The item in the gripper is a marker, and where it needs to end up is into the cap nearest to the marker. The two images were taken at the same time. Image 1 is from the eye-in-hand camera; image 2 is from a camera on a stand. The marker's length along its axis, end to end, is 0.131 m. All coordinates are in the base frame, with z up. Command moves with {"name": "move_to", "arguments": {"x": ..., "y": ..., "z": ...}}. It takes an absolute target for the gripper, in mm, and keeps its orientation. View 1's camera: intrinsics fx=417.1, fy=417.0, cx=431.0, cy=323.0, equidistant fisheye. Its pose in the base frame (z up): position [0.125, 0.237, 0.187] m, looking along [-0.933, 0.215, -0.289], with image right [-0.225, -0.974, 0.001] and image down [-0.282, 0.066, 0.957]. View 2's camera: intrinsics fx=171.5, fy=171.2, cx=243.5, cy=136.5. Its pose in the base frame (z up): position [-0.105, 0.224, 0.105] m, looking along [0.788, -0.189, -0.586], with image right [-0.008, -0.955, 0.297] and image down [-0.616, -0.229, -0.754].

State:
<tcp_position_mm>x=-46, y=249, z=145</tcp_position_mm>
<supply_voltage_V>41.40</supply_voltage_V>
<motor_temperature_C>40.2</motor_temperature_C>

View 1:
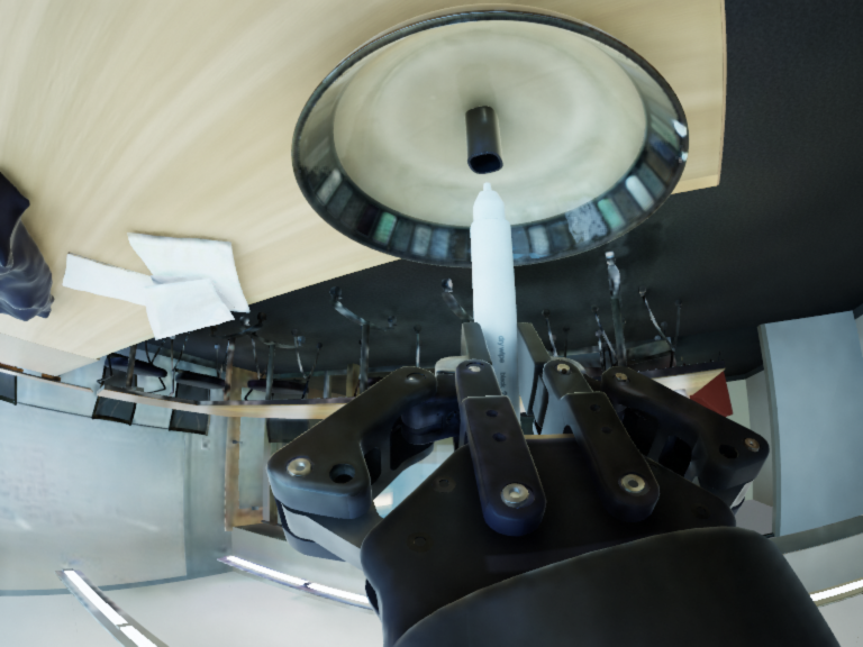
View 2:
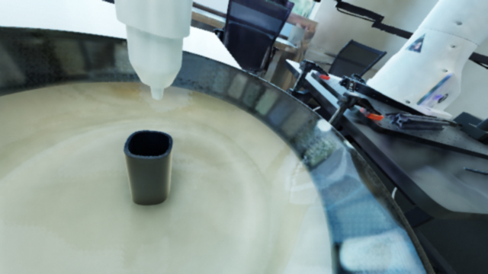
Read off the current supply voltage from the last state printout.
41.40 V
